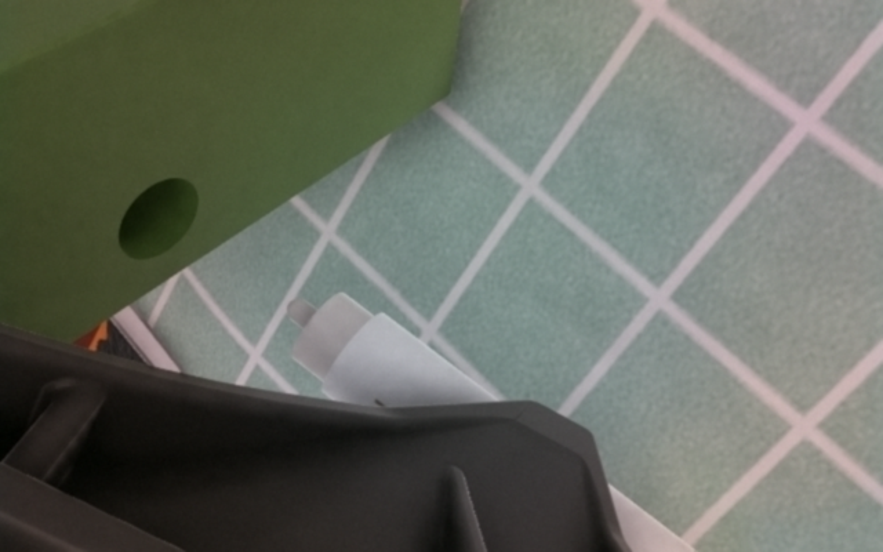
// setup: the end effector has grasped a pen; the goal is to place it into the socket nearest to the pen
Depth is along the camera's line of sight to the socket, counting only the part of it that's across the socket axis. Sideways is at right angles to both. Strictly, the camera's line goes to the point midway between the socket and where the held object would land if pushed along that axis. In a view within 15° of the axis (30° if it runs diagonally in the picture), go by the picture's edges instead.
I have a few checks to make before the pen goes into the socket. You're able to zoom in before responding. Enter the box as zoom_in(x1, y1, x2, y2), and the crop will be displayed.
zoom_in(0, 10, 470, 480)
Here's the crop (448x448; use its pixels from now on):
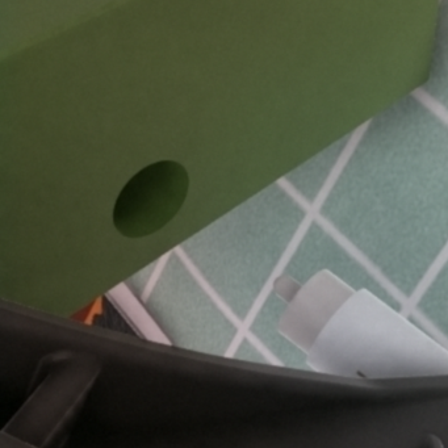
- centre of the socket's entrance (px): [152, 199]
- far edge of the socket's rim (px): [173, 216]
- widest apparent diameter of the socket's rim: 92 px
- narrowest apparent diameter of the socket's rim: 57 px
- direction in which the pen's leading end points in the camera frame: [-0.79, -0.58, 0.17]
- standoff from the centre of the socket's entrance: 31.1 mm
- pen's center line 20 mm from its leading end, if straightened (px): [361, 349]
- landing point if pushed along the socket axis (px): [158, 183]
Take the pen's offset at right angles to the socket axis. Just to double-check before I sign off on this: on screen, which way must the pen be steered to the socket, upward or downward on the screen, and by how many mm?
Downward, 2.9 mm
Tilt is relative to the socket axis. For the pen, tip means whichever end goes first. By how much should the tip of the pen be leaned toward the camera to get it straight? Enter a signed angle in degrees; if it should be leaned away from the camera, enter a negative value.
-12°
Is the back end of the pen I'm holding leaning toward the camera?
No.
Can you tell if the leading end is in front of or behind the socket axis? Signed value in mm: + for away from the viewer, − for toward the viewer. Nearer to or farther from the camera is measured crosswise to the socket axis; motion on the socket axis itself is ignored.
-1.9
